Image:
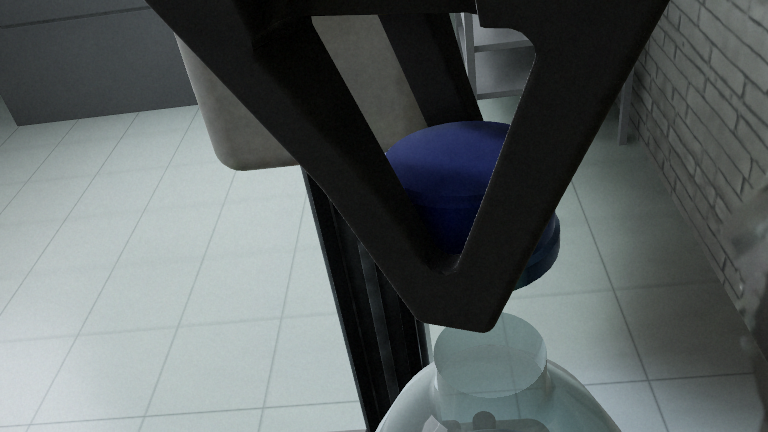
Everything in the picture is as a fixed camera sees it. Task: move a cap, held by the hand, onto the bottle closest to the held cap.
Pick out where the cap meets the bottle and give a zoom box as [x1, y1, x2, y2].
[270, 82, 620, 432]
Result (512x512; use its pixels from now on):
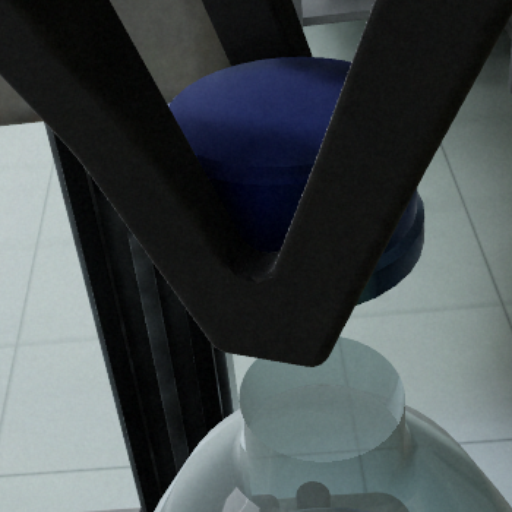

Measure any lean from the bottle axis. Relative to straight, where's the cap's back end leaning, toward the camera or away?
It's leaning away from the camera.

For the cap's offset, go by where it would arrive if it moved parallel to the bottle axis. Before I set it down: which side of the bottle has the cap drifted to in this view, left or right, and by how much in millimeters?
Left, 2.7 millimeters
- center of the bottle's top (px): (320, 394)
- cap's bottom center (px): (291, 235)
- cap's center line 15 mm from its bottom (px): (285, 140)
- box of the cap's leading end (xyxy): [165, 170, 422, 317]
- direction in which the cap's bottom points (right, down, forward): [0.12, 0.84, 0.52]
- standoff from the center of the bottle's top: 32.8 mm
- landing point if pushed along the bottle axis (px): (303, 393)
